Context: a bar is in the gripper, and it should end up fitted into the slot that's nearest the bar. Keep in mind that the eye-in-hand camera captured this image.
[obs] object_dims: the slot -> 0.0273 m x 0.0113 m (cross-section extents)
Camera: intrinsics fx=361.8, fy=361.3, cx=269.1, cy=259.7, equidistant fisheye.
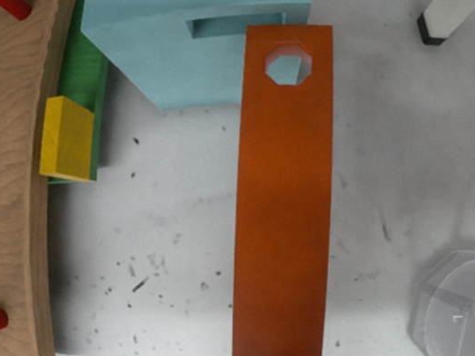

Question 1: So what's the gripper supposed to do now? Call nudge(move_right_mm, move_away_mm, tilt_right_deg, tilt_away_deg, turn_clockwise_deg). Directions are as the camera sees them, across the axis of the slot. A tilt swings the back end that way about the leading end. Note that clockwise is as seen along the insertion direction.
nudge(-15.0, -1.9, 5, 1, 6)
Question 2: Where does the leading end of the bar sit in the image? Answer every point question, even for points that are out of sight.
[290, 30]
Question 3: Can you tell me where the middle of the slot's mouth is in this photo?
[236, 25]
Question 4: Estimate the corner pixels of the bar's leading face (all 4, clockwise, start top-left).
[246, 24], [332, 24], [331, 38], [250, 37]
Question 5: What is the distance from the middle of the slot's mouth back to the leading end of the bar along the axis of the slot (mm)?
1.8 mm
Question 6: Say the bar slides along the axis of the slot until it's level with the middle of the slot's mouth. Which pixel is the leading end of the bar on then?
[289, 25]
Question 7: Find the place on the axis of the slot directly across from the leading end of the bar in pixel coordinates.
[236, 30]
